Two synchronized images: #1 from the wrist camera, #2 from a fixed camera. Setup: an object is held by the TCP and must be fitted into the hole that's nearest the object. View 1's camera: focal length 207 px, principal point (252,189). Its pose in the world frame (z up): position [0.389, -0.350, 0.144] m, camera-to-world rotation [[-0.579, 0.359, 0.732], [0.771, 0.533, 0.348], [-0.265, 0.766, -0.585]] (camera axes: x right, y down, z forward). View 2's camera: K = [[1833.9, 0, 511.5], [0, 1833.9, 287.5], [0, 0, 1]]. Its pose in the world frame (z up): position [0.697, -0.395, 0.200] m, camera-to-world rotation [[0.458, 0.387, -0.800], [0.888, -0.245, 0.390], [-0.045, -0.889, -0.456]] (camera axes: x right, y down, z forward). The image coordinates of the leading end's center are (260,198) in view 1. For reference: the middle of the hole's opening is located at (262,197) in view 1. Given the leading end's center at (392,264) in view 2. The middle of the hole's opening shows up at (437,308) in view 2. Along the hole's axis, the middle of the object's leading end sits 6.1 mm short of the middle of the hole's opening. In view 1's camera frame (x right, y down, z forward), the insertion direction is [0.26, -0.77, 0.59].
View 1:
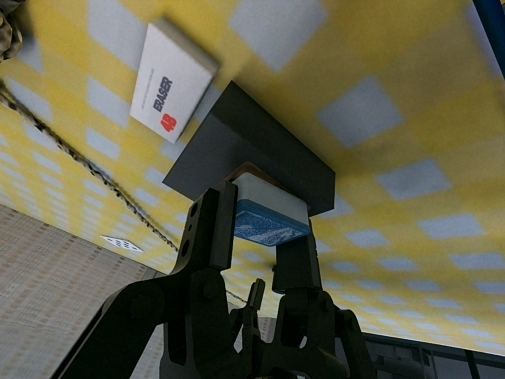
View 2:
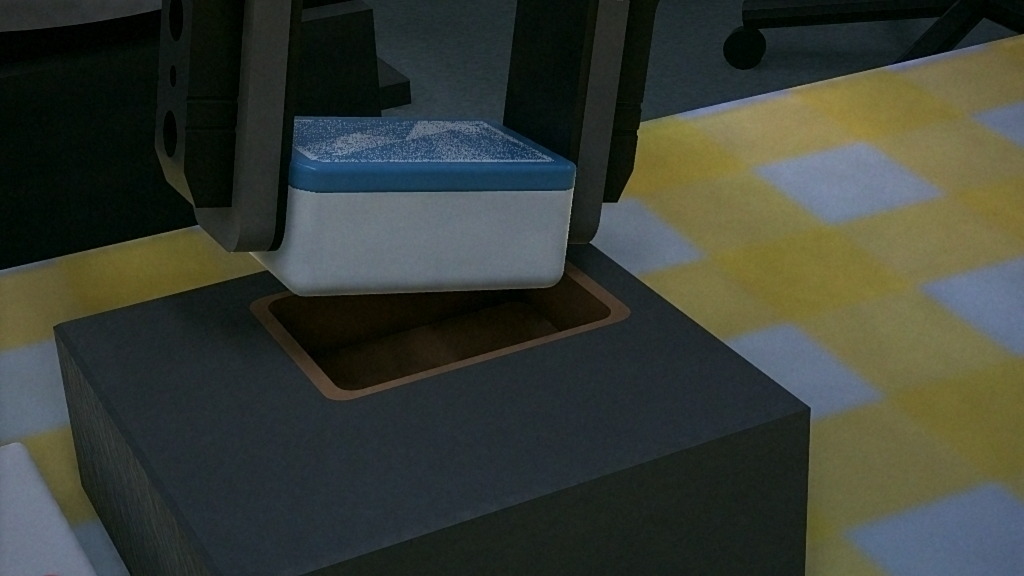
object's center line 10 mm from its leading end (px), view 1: (259,214)
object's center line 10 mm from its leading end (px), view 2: (398,199)
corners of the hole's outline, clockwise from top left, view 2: (262,303), (518,235), (618,315), (343,394)
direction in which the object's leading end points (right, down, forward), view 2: [-0.11, 0.95, 0.29]
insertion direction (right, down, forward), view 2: [0.04, 0.89, 0.46]
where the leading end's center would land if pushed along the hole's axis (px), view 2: (395,301)
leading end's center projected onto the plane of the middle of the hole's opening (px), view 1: (262,189)
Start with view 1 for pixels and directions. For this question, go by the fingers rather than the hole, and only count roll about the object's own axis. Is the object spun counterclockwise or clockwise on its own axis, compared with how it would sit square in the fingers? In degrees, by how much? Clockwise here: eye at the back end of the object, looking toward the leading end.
0 degrees
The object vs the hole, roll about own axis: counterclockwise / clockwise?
clockwise
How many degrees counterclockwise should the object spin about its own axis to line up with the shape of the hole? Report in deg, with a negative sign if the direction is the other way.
2
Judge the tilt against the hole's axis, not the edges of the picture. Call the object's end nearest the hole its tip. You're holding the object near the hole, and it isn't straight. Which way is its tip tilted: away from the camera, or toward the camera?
toward
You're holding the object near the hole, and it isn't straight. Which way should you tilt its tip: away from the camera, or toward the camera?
away
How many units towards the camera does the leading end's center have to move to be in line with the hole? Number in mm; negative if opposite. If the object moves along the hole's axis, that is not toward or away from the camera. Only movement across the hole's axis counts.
-6.9
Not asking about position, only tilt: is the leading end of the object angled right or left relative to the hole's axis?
left
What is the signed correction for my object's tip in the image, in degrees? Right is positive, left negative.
14°
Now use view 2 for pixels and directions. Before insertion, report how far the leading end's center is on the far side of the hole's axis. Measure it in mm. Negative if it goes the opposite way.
3.5
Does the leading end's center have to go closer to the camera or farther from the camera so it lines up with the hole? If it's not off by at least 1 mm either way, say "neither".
closer
